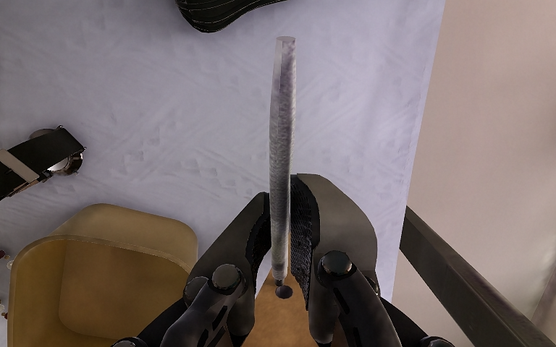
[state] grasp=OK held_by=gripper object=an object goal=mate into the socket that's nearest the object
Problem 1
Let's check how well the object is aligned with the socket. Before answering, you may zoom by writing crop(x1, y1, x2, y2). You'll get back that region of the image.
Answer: crop(220, 220, 320, 320)
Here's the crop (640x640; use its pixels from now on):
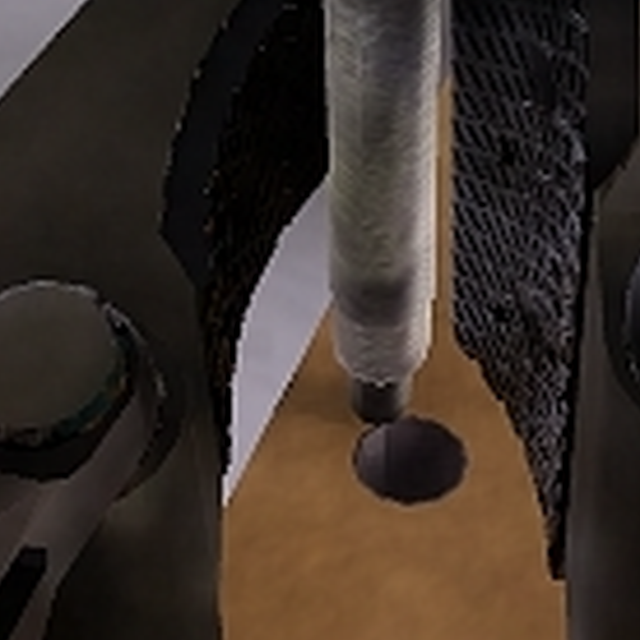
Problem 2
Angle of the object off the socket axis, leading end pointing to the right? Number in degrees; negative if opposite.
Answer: -1
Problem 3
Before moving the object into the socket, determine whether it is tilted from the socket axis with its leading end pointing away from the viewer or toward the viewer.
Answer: away
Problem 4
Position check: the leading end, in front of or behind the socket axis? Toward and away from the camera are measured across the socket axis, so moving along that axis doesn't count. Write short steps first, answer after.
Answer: Leading end at [379, 397], socket at [410, 459]
Gap along the axis ≈ 1.5 mm
Pushed straight in, it lands at [378, 408]
Its miss has a component of 50.1 px away from the viewer
Scale that way ≈ 7.87 px/mm
Offset = 50.1 / 7.87 = 6.4 mm
Answer: behind
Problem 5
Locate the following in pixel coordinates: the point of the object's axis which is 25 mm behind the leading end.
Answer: [382, 252]
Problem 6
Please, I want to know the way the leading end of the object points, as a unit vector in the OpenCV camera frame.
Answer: [-0.01, 0.77, 0.64]
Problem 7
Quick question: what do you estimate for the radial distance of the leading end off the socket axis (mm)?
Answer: 7.1
